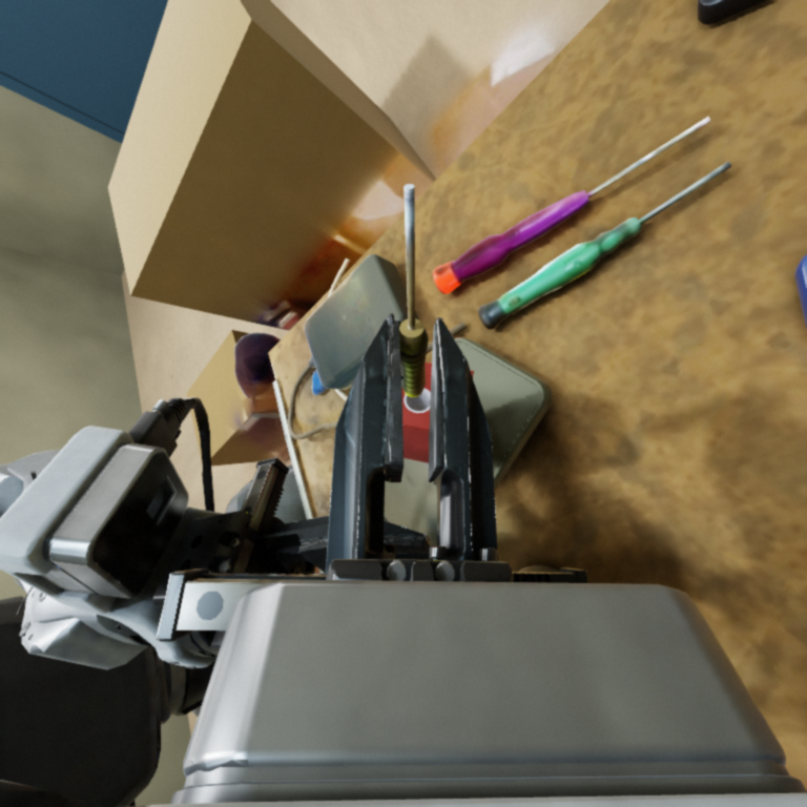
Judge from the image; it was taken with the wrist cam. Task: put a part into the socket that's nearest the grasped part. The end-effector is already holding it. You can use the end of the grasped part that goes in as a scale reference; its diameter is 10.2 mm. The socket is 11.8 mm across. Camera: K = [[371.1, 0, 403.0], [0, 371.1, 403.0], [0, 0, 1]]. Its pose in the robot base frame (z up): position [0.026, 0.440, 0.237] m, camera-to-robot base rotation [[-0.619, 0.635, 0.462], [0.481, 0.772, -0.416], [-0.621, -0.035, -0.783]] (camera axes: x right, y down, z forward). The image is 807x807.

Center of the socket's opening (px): x=418, y=399
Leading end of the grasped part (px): x=413, y=389
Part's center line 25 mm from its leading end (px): x=412, y=354
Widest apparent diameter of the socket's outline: 26 px
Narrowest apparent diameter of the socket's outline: 22 px
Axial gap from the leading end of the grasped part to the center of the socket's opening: 16.4 mm
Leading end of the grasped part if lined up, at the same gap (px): x=419, y=381
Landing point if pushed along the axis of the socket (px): x=413, y=406
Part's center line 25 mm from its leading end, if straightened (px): x=413, y=354
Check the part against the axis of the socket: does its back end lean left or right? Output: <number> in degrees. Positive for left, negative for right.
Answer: 1.2
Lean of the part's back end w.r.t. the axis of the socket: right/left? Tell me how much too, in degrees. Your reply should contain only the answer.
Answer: 1.2 degrees left
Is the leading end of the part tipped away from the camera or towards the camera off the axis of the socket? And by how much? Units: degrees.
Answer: 0.3 degrees away
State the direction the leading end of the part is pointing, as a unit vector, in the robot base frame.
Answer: [0.68, 0.01, -0.73]
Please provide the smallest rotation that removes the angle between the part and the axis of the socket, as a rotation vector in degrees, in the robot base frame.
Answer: [0, -1, 0]
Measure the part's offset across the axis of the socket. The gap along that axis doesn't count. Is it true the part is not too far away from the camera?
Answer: Yes
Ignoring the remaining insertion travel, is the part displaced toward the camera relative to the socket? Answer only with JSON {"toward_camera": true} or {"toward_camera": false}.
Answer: {"toward_camera": true}
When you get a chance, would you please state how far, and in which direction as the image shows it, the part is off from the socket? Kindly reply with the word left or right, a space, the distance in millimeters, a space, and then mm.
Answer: left 2.4 mm
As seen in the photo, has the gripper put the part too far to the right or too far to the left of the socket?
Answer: It has put it too far to the left.
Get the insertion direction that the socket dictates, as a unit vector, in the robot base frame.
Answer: [0.69, 0.00, -0.72]
